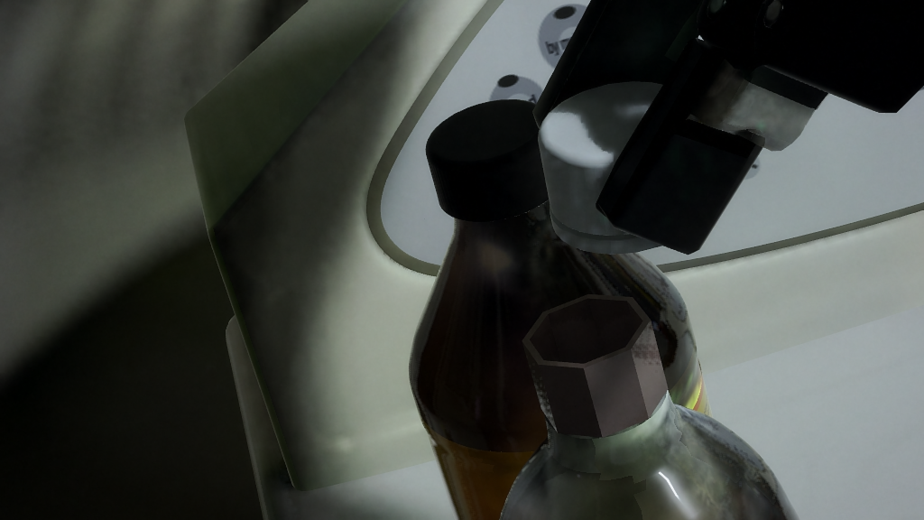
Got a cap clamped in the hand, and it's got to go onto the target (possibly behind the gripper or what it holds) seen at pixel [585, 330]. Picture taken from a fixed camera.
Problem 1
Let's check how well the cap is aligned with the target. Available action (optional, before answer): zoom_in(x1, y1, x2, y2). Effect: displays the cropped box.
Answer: zoom_in(410, 10, 870, 470)
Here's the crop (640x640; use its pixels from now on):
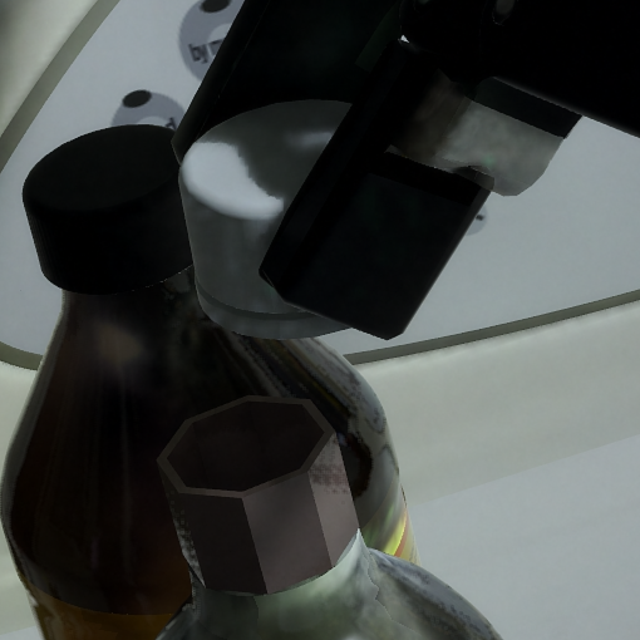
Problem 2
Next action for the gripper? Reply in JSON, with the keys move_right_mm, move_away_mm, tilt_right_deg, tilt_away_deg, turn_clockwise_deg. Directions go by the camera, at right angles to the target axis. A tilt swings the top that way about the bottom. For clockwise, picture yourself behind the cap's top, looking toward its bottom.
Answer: {"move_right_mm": -14.5, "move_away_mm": 1.3, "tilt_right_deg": -3, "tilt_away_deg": 0, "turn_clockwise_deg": 0}
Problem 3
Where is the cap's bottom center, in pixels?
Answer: x=310, y=278
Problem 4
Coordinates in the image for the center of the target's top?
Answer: x=244, y=445
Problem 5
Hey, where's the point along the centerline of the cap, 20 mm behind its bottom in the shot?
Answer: x=286, y=152
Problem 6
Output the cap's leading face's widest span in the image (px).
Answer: 226 px
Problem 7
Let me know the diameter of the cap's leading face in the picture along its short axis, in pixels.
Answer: 116 px
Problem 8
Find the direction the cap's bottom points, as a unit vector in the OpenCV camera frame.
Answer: [0.20, 0.83, 0.52]
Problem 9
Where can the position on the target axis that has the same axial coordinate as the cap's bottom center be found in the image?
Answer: x=206, y=300
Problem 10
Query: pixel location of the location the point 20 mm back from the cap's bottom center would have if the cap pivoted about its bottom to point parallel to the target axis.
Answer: x=279, y=153
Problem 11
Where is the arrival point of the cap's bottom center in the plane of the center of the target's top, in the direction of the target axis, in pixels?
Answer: x=346, y=424
